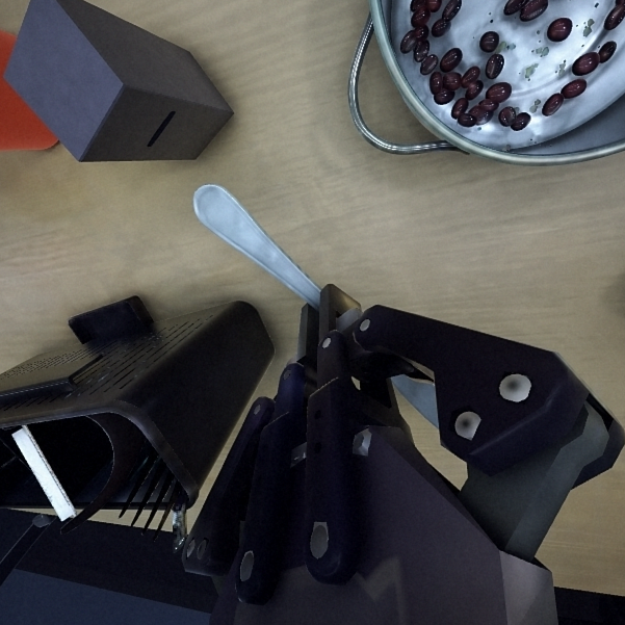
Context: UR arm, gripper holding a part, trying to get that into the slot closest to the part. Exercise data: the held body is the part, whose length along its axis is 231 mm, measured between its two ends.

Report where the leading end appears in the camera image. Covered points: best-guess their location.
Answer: [196, 191]
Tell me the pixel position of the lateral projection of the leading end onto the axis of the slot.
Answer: [207, 188]
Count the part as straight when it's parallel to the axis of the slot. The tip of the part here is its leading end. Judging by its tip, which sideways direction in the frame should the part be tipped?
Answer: Right
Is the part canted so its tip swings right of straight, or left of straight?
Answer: Left
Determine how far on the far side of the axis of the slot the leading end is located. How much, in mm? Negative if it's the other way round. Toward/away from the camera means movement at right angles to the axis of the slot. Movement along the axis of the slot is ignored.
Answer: -6.2
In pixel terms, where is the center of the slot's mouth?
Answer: [160, 129]
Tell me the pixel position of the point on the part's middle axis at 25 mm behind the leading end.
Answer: [241, 231]
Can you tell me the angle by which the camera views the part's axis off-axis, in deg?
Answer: 72
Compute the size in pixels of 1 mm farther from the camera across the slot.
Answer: 1.3
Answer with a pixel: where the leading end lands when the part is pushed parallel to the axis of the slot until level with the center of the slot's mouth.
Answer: [146, 129]
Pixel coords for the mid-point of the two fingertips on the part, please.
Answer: [331, 306]
